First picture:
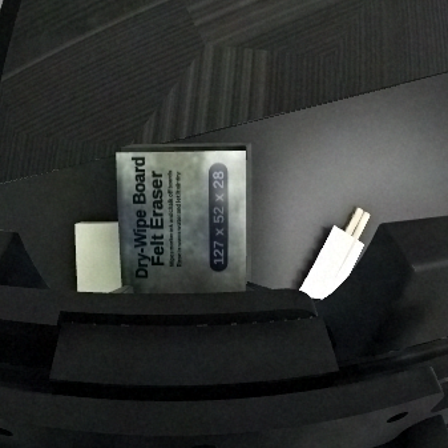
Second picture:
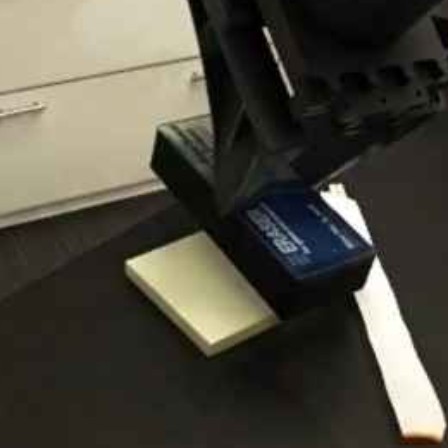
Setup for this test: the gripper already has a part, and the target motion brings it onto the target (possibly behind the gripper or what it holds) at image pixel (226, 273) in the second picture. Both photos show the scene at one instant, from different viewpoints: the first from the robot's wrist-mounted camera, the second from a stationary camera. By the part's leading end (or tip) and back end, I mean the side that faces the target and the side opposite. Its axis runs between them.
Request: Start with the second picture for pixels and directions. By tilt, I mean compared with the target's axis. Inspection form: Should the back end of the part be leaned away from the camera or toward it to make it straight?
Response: The back end should be leaned 5° away from the camera.

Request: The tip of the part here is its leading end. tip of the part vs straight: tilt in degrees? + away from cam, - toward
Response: +5°

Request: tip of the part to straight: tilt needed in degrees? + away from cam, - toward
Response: -5°

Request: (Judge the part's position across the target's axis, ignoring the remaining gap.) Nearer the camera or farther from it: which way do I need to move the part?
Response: Nearer the camera.

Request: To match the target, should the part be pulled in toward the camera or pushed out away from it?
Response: Pulled in

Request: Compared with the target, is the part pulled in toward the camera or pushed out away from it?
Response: Pushed out

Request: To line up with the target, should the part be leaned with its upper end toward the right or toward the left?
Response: Its upper end should be leaned toward the left.

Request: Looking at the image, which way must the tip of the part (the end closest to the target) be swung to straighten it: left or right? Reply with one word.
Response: right

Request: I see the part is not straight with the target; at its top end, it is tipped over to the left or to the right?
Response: It is tipped to the right.

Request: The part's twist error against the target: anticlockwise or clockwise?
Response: The twist error is clockwise.

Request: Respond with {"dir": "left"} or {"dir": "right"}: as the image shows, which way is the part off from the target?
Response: {"dir": "right"}
